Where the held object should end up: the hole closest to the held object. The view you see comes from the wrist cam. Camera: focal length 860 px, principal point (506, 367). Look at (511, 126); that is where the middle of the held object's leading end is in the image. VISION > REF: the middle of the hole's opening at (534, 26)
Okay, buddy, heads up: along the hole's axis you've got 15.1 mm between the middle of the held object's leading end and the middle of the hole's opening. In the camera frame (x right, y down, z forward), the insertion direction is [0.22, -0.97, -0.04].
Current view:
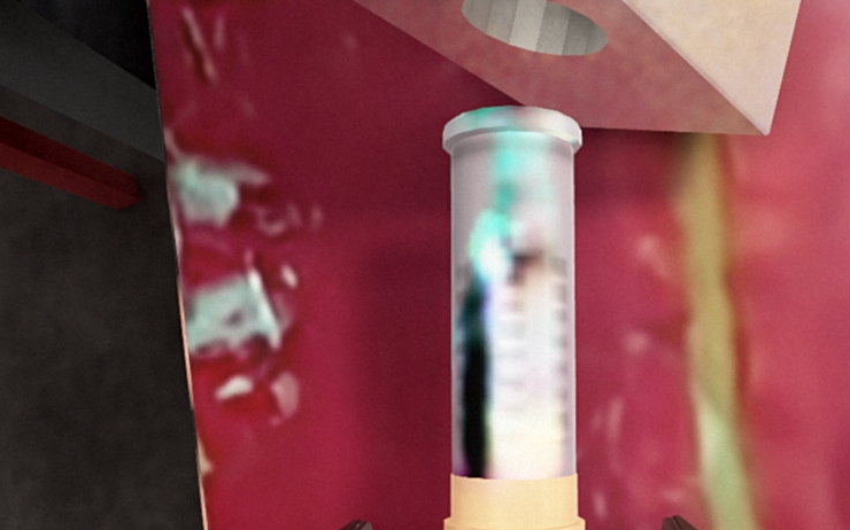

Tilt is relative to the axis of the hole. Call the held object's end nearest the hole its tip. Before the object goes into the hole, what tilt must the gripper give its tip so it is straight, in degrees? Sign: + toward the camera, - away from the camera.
+5°
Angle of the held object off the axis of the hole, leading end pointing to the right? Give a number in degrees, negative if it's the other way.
-13
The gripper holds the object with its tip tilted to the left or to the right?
The tip is tilted to the left.
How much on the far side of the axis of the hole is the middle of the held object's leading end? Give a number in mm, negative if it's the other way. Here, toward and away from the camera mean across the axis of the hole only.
5.7
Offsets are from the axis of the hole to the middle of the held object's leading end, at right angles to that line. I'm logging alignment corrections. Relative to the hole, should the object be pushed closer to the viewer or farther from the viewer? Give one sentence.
It should be pushed closer to the viewer.
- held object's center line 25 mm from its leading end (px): (512, 274)
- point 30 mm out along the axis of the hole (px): (493, 209)
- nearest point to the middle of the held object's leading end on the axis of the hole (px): (513, 119)
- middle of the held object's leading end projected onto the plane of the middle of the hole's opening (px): (531, 38)
